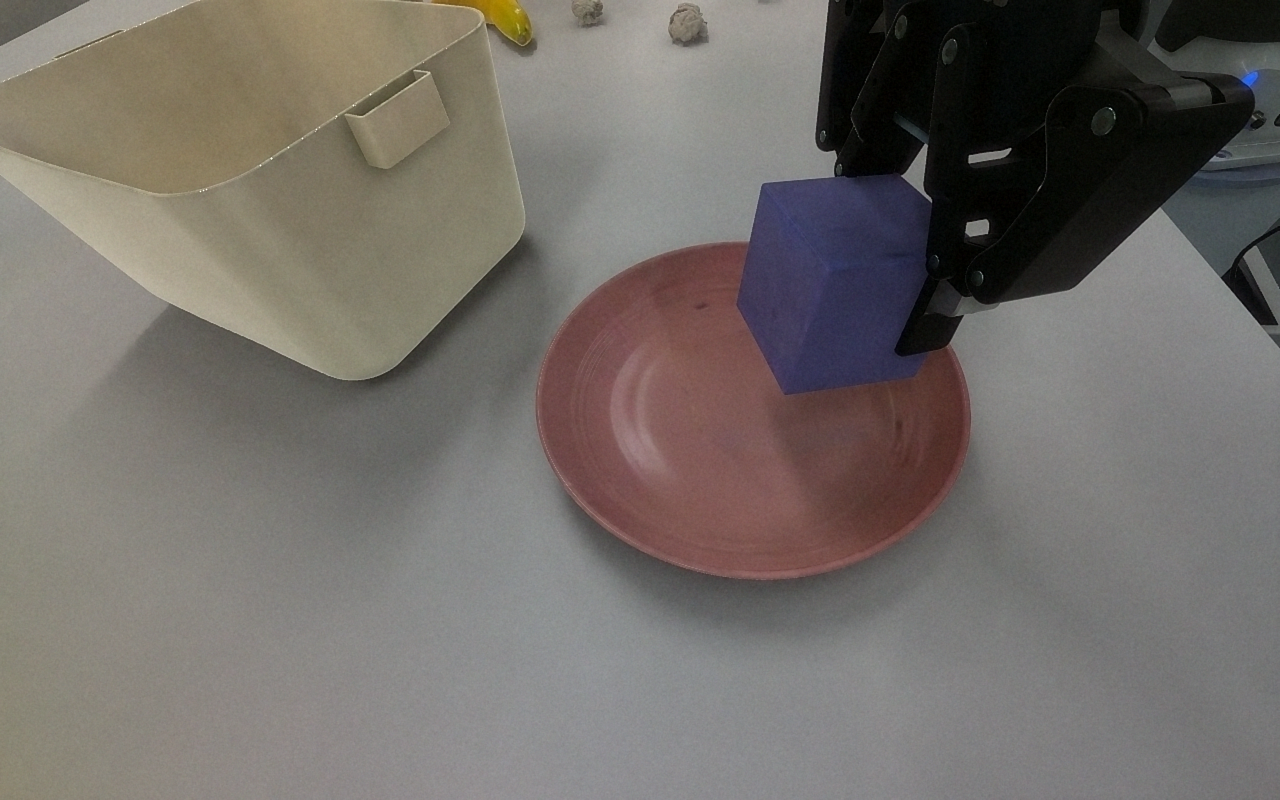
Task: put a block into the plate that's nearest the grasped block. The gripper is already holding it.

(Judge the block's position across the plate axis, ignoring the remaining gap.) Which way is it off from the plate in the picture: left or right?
Right
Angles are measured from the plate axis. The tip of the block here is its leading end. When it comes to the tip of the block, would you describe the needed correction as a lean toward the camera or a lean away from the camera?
Away
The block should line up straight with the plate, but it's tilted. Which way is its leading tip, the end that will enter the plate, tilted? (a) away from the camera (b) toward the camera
b
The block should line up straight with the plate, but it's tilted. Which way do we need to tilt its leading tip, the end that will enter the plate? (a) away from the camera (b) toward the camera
a
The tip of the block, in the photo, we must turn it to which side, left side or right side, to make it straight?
right
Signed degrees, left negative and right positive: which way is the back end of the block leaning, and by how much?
+5°
